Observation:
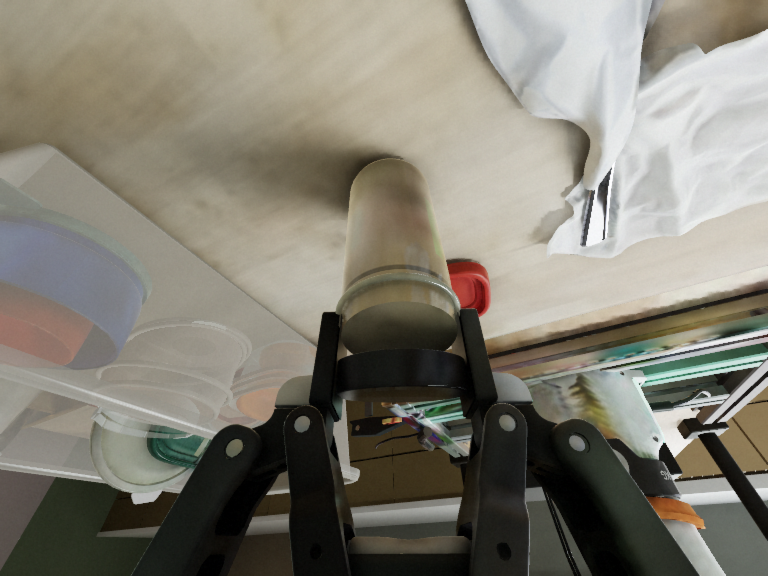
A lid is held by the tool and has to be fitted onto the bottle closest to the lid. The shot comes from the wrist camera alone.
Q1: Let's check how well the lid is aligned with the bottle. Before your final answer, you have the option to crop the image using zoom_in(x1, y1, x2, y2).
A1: zoom_in(270, 230, 490, 450)
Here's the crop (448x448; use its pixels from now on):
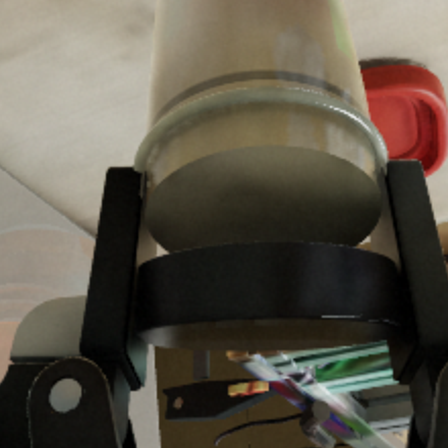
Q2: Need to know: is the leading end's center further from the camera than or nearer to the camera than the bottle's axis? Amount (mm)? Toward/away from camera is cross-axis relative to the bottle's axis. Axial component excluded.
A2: 8.1 mm further
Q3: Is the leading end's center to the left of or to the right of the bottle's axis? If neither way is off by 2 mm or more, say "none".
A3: none
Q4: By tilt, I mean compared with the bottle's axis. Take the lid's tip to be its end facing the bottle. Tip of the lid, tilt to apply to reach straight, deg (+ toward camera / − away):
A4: -15°
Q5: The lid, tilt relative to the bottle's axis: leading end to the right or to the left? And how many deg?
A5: 2° right
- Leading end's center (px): [264, 275]
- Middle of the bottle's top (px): [263, 219]
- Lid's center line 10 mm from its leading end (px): [266, 329]
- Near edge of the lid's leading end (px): [260, 241]
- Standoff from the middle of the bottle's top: 7.4 mm
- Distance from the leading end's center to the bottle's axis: 8.1 mm
